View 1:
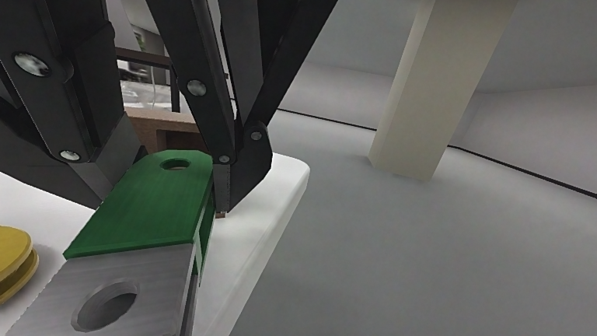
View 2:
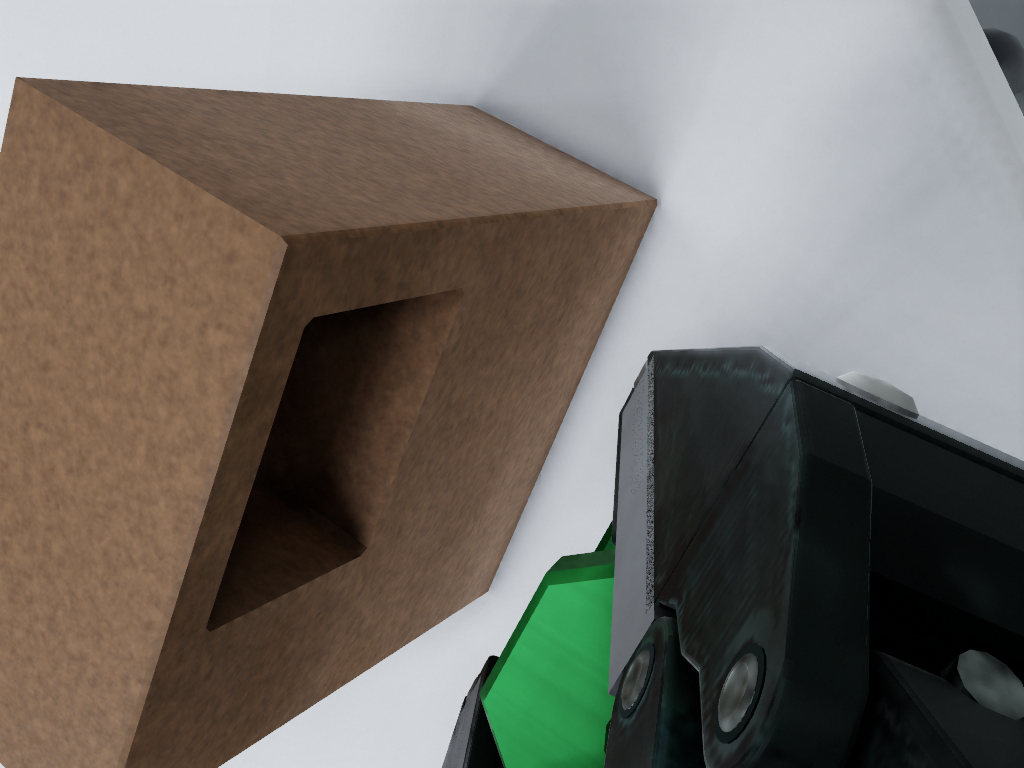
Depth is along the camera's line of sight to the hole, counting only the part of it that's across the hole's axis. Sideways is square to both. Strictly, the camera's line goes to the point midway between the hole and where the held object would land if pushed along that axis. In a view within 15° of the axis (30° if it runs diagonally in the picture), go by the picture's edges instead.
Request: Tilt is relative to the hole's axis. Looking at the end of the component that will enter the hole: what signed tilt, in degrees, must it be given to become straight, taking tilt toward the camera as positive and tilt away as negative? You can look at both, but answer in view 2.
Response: -7°
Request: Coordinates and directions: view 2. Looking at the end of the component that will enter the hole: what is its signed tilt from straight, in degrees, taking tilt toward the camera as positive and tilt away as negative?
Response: 7°
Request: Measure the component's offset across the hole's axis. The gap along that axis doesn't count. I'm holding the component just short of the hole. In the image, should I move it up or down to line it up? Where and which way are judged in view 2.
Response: down
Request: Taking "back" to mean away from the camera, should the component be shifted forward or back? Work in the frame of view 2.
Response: forward
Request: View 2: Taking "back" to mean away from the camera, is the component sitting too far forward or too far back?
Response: too far back
